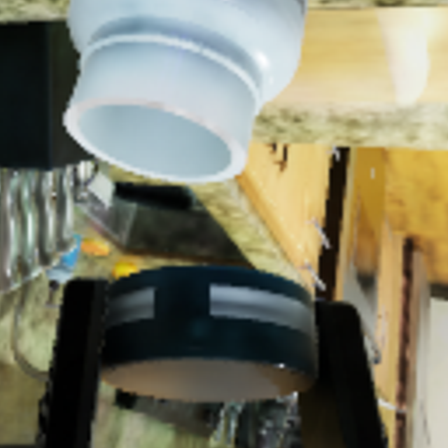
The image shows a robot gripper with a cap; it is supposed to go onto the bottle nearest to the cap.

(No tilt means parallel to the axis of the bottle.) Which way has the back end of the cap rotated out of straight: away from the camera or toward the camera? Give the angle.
Toward the camera, 6°

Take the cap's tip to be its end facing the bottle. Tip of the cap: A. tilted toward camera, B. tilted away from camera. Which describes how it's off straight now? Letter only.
B

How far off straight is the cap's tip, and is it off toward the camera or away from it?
6°, away from the camera

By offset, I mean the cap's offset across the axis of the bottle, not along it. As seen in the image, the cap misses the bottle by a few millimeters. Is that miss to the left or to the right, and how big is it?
To the right, 17 mm

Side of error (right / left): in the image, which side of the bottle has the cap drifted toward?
Right

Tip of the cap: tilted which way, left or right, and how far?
10° to the left

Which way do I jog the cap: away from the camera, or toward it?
toward

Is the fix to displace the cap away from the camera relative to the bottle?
No
